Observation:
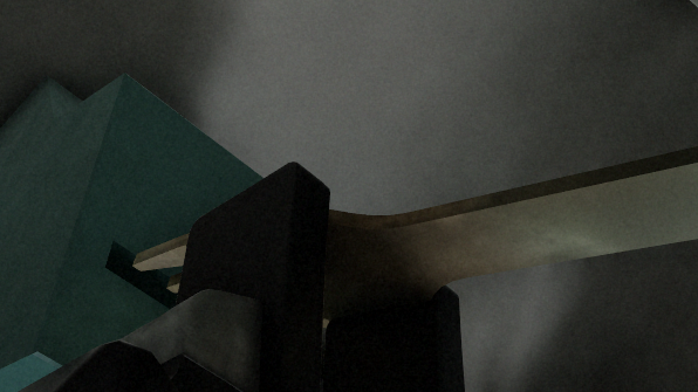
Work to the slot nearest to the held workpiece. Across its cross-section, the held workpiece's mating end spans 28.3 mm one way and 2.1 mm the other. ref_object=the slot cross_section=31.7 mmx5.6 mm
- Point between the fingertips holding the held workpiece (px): (327, 256)
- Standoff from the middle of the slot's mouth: 5 mm
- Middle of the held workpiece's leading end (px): (188, 295)
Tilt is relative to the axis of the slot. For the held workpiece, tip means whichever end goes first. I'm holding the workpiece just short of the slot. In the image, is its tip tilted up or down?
Up
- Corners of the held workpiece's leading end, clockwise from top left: (135, 253), (241, 323), (238, 335), (130, 265)
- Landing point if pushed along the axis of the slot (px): (168, 304)
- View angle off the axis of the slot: 46°
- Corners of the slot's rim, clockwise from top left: (113, 240), (247, 328), (242, 355), (105, 267)
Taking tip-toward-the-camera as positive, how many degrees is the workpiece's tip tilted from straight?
-7 degrees
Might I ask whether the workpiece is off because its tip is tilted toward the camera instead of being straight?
No
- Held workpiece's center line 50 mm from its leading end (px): (423, 248)
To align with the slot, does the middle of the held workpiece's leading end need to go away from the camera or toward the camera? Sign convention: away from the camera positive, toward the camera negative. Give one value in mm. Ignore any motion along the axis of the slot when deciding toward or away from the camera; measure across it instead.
3
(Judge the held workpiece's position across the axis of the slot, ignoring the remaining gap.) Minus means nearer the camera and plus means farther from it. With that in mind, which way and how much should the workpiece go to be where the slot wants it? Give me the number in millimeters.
+3 mm
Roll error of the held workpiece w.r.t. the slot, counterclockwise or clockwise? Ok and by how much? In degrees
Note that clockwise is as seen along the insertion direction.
Counterclockwise, 1°
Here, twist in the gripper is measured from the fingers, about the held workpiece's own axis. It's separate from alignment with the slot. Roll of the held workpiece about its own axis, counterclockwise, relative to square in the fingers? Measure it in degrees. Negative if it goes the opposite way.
1
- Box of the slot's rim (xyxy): [105, 240, 247, 355]
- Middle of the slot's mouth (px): (179, 299)
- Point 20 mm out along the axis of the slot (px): (260, 262)
